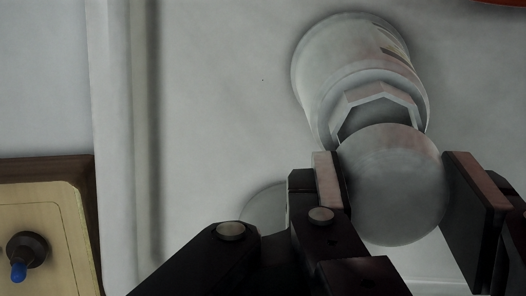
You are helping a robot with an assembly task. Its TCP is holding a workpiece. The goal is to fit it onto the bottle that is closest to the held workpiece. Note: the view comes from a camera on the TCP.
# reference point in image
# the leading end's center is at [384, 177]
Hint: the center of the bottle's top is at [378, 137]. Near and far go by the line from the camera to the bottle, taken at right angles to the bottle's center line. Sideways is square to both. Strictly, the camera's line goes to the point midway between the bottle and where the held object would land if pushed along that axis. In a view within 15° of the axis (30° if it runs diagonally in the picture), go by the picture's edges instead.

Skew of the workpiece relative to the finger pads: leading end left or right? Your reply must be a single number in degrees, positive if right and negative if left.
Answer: 0
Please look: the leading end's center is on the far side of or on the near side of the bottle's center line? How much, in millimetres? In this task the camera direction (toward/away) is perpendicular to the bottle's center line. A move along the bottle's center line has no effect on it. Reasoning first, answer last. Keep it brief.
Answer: Leading end at [384, 177], bottle at [378, 137]
Gap along the axis ≈ 4.5 mm
Pushed straight on, it lands at [382, 170]
Its miss has a component of 32.3 px to the far side
Scale that way ≈ 3.22 px/mm
Offset = 32.3 / 3.22 = 10.0 mm
=> 10.0 mm to the far side
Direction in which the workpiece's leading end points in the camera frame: [0.01, -0.38, 0.92]
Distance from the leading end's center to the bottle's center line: 10.4 mm
